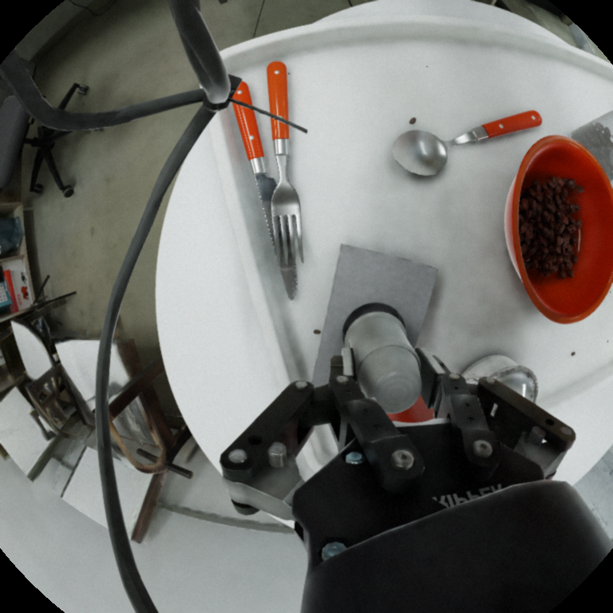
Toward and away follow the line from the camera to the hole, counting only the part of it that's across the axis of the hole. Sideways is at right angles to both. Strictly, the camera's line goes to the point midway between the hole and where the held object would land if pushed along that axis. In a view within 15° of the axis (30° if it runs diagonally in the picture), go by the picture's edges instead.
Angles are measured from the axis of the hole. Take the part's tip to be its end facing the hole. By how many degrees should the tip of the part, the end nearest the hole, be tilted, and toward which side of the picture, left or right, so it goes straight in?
2° to the right
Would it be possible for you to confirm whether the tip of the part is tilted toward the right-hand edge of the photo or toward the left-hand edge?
It is tilted toward the left-hand edge.
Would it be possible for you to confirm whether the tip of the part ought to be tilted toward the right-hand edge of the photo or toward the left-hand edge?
It ought to be tilted toward the right-hand edge.
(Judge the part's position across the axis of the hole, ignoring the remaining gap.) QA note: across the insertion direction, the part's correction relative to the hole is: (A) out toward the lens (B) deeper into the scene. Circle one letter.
A
